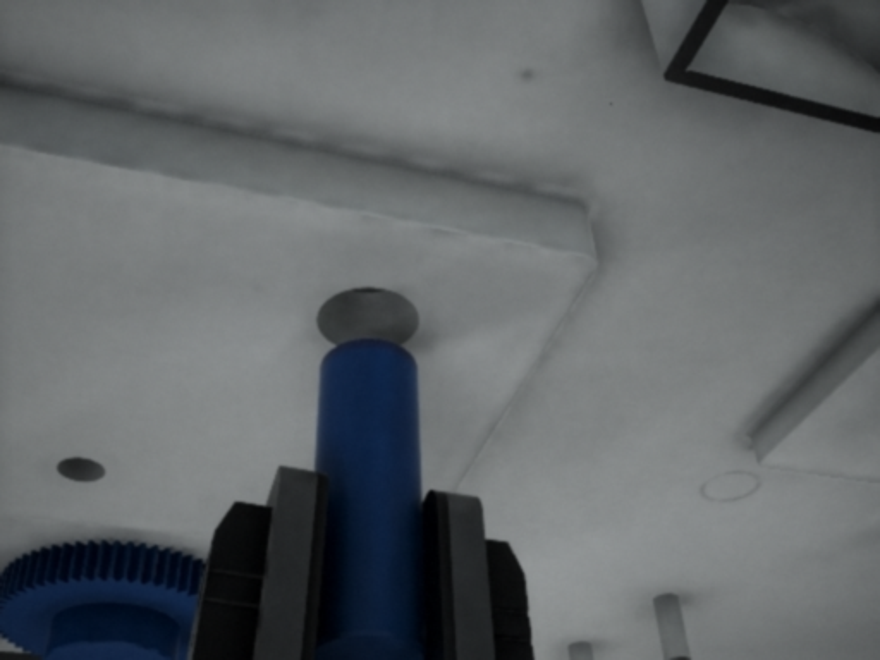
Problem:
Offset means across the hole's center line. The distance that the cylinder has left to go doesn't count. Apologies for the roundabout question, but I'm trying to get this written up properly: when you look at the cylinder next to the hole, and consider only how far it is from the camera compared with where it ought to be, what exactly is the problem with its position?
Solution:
It's too far from the camera
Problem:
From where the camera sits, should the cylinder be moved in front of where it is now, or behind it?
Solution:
in front
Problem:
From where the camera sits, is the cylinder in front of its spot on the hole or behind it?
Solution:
behind
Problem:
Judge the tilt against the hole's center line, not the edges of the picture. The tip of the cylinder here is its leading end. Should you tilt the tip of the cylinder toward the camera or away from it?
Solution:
toward
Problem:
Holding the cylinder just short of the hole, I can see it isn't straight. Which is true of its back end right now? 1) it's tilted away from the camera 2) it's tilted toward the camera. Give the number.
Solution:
2
